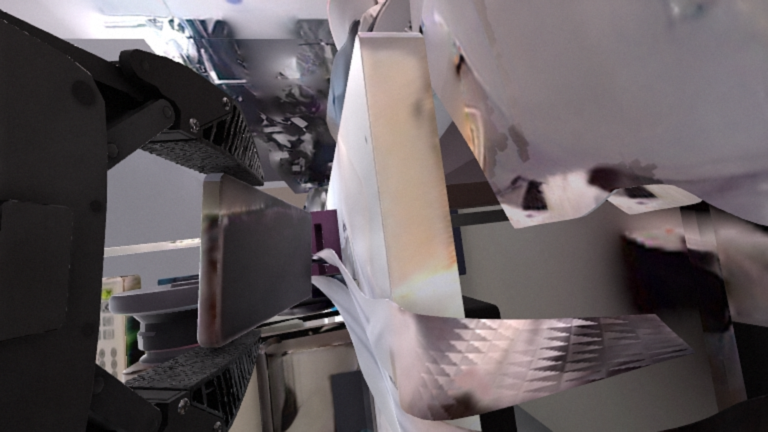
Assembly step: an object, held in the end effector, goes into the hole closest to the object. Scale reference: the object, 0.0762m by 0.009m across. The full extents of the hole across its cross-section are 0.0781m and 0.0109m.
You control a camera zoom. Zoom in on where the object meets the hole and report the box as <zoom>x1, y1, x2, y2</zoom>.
<zoom>190, 180, 420, 410</zoom>
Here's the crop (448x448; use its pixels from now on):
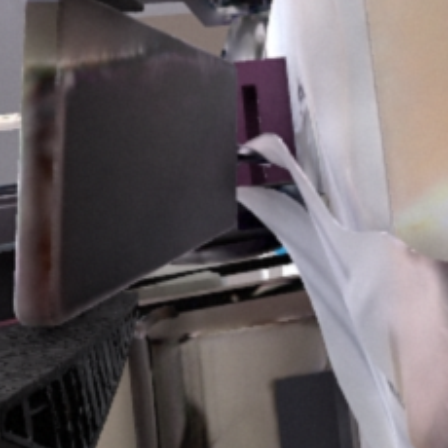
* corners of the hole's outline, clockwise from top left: (241, 85), (255, 83), (266, 186), (252, 188)
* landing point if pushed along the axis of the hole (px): (234, 144)
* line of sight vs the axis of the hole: 1°

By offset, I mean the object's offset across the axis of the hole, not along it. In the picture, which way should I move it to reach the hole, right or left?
right

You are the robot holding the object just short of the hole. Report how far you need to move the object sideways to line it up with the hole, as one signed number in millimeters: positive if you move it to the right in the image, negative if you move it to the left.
+14.1 mm

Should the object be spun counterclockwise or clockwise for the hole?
Counterclockwise

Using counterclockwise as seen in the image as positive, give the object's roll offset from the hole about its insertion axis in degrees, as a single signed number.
-6
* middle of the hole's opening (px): (253, 135)
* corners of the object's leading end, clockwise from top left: (219, 68), (237, 68), (237, 222), (218, 222)
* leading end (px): (228, 144)

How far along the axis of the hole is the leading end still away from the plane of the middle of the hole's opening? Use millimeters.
Unclear from nearly end-on: about 168 to 221 mm. A look from the side would help.

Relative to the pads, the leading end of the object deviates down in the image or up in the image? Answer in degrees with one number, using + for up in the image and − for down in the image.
0

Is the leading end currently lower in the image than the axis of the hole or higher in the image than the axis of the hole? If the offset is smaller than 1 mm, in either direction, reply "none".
lower

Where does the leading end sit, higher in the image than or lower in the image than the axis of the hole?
lower

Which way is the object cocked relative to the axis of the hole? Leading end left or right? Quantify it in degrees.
right, 13°
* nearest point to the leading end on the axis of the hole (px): (259, 130)
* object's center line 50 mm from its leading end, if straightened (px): (225, 144)
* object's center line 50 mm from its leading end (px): (197, 145)
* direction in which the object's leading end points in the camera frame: [0.03, 0.10, 0.99]
